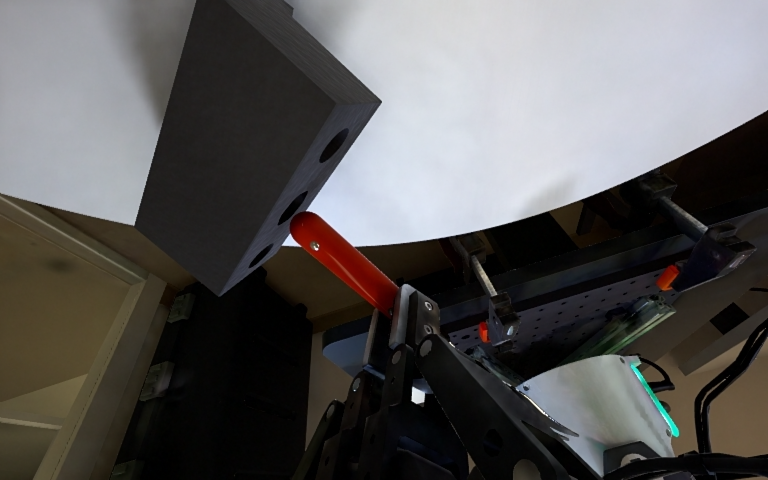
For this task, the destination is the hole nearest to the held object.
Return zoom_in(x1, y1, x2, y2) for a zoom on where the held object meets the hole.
zoom_in(230, 140, 380, 290)
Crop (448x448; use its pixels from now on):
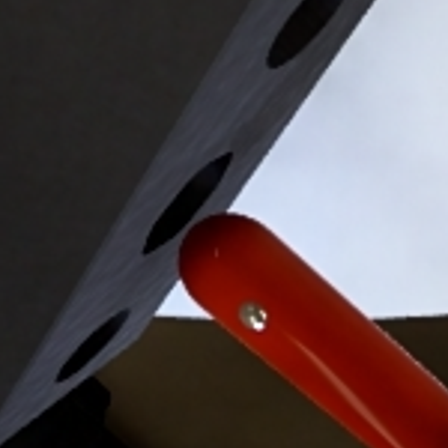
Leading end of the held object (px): (190, 229)
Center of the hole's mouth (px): (187, 204)
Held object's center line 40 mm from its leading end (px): (372, 386)
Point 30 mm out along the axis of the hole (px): (325, 324)
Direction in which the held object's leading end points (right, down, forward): [-0.75, -0.66, -0.09]
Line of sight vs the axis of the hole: 78°
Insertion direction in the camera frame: [-0.75, -0.66, -0.08]
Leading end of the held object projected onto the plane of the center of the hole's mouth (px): (177, 218)
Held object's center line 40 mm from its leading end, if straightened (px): (371, 387)
